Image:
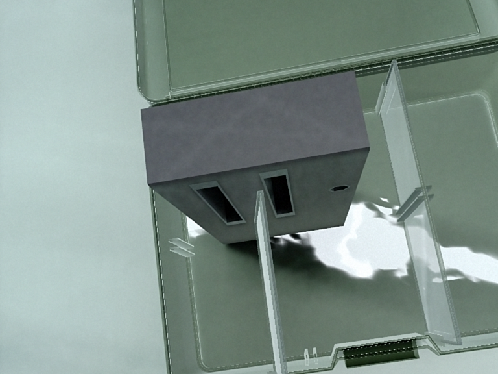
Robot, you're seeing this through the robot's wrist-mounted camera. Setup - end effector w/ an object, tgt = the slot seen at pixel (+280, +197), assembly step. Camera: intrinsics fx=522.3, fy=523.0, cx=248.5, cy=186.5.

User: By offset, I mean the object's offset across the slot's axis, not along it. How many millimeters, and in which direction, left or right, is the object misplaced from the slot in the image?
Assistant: 8 mm, left
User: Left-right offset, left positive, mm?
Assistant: 8 mm
